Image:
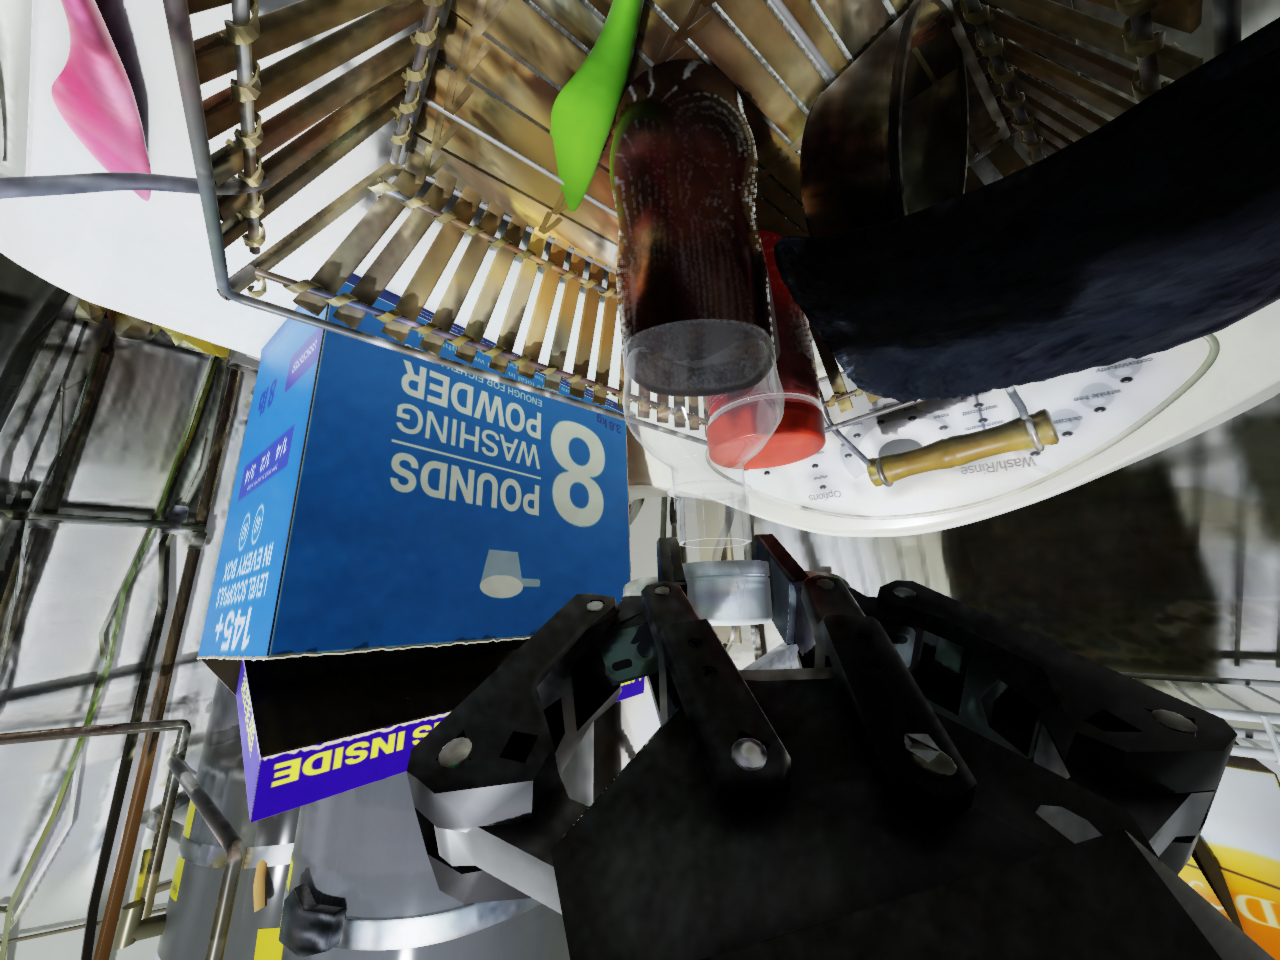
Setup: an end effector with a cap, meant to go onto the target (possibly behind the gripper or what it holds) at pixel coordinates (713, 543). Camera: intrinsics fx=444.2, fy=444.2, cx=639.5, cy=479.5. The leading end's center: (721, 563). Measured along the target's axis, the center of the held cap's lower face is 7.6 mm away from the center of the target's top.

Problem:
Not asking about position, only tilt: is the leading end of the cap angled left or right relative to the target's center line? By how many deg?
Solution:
Left, 0.3°
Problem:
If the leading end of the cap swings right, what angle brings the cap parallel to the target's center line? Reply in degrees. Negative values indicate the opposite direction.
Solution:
0.3
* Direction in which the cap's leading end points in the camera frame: [-0.02, -0.97, 0.26]
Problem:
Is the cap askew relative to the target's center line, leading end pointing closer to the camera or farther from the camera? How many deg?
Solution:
Closer, 1.1°
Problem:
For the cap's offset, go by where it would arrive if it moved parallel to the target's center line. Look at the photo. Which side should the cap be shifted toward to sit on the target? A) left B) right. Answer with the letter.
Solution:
A
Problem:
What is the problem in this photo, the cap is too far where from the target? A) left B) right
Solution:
B
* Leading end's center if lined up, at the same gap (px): (714, 564)
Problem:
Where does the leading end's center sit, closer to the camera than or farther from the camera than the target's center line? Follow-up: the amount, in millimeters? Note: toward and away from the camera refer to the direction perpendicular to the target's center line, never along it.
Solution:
Hard to tell from this view: somewhere between 13.0 mm closer and 2.0 mm closer. I'd look again from closer, or from another side.
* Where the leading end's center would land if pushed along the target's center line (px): (720, 541)
